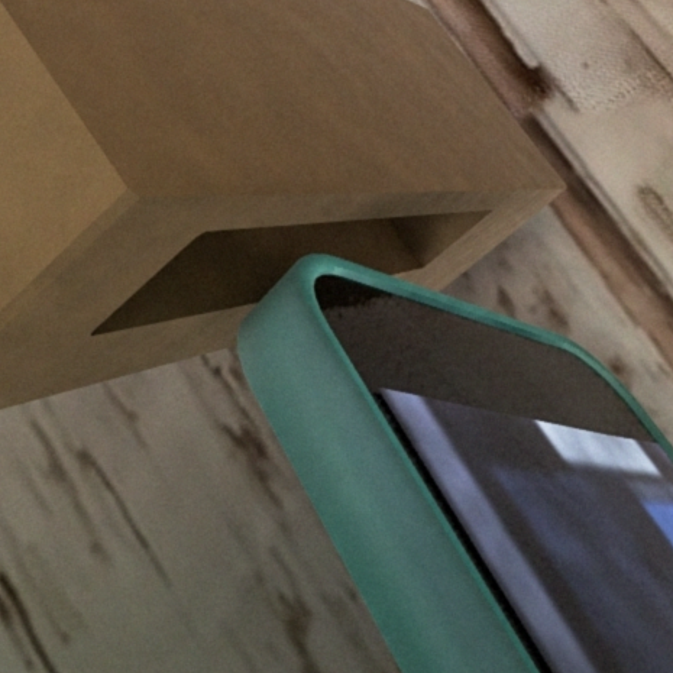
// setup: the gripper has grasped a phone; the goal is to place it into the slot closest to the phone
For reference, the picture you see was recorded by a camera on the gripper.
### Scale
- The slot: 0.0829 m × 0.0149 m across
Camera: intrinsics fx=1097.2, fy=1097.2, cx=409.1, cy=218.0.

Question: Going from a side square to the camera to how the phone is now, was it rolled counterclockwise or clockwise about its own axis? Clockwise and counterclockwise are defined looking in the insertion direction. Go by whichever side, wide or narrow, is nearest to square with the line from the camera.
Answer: counterclockwise

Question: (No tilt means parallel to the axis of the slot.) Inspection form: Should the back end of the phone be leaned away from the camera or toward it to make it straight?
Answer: The back end should be leaned 22° away from the camera.

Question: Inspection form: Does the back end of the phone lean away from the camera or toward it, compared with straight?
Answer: The back end leans 22° toward the camera.

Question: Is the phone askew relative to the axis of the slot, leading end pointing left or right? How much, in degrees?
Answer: 2° right

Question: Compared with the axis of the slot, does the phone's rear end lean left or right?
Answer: left

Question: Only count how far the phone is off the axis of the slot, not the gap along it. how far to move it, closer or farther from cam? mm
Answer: closer, 15.9 mm

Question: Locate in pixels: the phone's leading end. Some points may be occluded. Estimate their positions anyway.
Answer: (435, 323)

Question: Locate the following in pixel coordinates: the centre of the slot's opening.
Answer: (346, 256)

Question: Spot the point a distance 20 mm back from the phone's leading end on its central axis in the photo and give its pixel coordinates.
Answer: (518, 444)

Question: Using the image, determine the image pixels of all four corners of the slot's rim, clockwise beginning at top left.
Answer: (84, 339), (201, 231), (494, 209), (422, 268)

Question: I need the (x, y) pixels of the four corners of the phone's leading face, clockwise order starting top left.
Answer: (303, 242), (573, 336), (527, 379), (243, 306)

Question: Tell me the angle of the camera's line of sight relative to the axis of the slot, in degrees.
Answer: 78

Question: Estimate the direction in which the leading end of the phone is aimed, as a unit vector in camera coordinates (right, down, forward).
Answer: [-0.48, -0.68, 0.56]

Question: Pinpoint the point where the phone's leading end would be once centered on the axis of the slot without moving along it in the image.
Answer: (400, 330)

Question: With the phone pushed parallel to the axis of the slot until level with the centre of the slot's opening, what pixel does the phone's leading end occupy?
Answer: (387, 257)

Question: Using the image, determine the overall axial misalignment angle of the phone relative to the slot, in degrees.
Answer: 22
